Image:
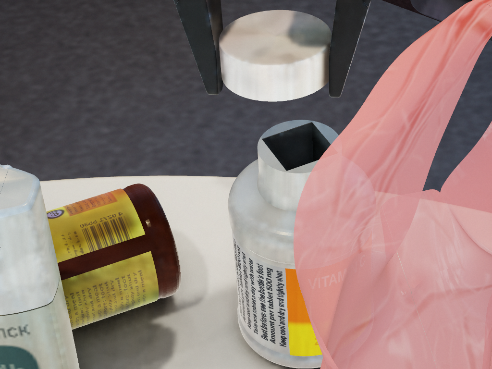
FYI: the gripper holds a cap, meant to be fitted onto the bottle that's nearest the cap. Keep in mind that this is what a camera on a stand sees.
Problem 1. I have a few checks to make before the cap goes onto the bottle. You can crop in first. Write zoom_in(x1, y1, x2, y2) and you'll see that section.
zoom_in(220, 50, 410, 240)
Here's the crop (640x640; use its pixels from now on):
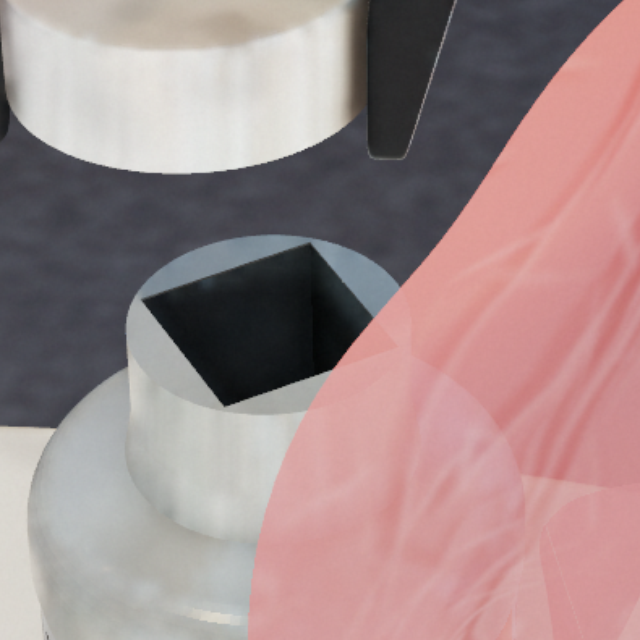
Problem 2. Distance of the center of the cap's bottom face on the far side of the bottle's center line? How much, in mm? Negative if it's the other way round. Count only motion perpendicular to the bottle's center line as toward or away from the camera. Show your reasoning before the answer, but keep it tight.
Bottom at (192, 73), bottle at (268, 322)
Gap along the axis ≈ 30.3 mm
Pushed straight on, it lands at (203, 296)
Its miss has a component of 29.1 px away from the camera
Scale that way ≈ 5.73 px/mm
Offset = 29.1 / 5.73 = 5.1 mm
=> 5.1
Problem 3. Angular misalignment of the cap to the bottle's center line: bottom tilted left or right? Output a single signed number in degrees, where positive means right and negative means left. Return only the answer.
0
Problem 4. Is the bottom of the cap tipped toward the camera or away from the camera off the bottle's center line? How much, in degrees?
5° toward
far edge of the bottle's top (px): (263, 234)
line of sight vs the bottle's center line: 51°
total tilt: 5°
